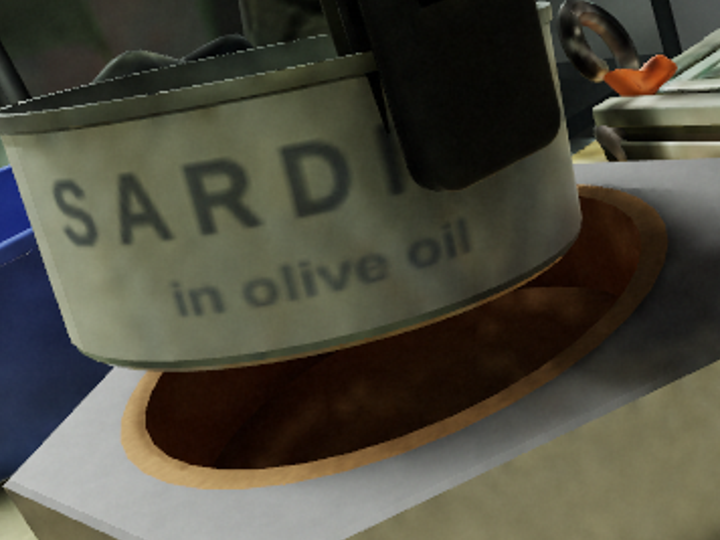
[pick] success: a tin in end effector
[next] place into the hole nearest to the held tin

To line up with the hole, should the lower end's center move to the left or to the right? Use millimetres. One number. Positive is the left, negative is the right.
-6
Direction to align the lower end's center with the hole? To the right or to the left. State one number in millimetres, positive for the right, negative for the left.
6
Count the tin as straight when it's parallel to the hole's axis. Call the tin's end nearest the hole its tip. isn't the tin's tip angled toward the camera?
yes
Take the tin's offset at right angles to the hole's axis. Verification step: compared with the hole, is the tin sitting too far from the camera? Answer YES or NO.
YES
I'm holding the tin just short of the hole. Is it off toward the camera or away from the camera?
It's off away from the camera.
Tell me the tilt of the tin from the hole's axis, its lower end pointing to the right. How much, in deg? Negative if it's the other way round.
-9
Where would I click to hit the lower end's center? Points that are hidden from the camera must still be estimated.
(333, 273)
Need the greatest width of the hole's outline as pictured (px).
529
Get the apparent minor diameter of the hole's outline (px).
200
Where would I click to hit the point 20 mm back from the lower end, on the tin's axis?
(303, 151)
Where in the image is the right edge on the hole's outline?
(624, 211)
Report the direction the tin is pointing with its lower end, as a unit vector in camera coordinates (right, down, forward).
[0.18, 0.93, 0.33]
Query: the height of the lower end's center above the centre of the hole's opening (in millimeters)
8
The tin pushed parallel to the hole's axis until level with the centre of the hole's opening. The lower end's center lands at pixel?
(351, 315)
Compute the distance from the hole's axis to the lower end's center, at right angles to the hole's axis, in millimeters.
7
